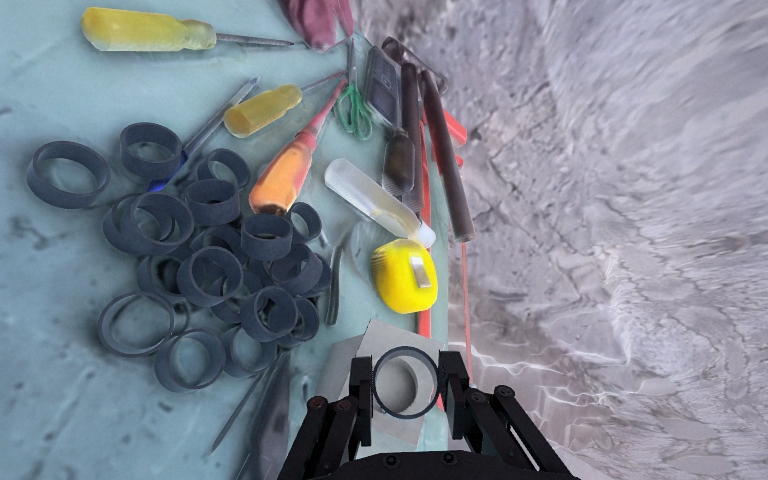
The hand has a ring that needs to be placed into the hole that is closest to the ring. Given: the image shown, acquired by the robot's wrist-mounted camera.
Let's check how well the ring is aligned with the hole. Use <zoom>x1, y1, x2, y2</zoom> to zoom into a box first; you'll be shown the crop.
<zoom>290, 280, 490, 480</zoom>
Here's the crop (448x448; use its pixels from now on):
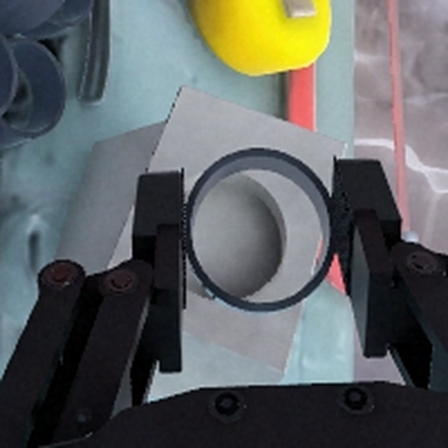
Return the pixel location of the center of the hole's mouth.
[222, 232]
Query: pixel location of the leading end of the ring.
[257, 235]
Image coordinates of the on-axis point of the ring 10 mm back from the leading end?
[259, 229]
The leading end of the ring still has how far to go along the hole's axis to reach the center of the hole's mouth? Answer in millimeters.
41.2 mm
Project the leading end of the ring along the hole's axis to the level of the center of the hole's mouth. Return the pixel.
[238, 287]
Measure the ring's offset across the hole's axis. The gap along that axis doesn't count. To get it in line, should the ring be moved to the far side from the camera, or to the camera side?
To the far side from the camera, 11.1 mm.
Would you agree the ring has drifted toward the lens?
Yes
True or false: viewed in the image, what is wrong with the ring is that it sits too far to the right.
True
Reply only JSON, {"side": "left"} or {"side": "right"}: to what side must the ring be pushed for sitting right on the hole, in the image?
{"side": "left"}
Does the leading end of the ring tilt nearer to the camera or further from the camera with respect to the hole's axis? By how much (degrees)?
11° further
